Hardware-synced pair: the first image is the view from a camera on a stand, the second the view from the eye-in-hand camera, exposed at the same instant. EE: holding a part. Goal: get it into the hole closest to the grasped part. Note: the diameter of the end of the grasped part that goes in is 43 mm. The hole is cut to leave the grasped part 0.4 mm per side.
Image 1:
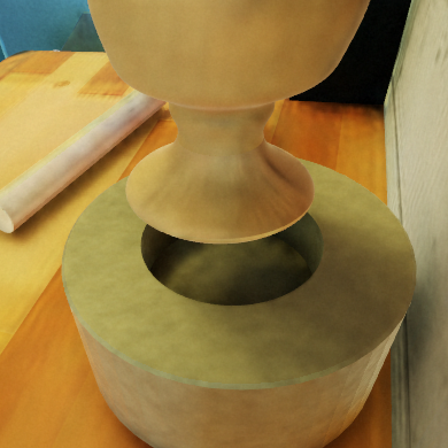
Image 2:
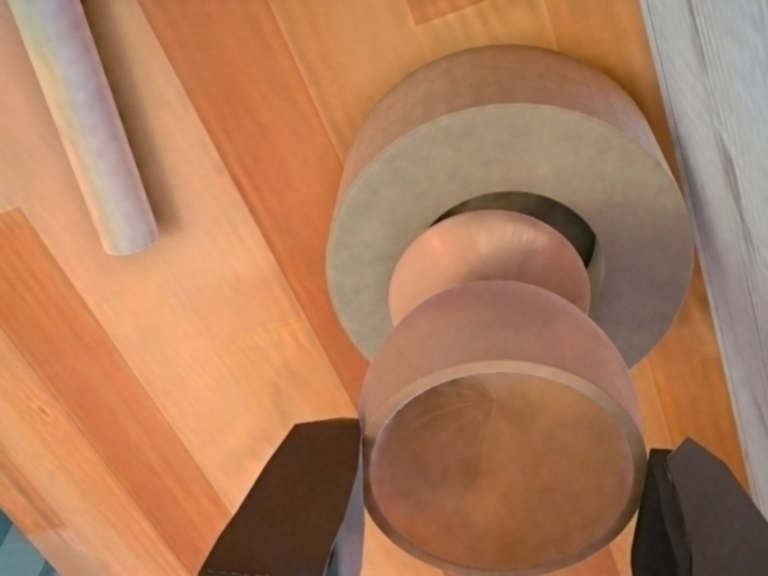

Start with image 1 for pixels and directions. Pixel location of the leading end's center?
(217, 191)
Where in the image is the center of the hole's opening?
(229, 237)
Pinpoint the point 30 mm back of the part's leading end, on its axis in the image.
(222, 55)
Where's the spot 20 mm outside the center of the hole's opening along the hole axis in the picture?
(231, 166)
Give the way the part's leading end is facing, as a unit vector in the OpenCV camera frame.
[0.05, 0.74, 0.67]
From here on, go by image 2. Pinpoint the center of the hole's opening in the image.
(506, 276)
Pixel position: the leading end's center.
(488, 296)
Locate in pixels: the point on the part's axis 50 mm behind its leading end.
(497, 447)
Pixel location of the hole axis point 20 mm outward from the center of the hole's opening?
(511, 328)
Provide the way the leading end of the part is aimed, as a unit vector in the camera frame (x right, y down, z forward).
[0.07, -0.50, 0.86]
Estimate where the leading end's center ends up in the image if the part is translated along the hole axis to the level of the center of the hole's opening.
(486, 269)
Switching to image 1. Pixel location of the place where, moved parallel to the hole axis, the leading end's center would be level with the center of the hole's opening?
(217, 227)
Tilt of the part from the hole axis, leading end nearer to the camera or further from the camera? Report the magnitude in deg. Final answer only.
Nearer, 3°
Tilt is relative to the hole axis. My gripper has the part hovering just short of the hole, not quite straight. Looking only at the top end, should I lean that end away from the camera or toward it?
Toward the camera.
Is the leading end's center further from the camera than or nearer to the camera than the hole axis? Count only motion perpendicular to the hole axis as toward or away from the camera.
Further
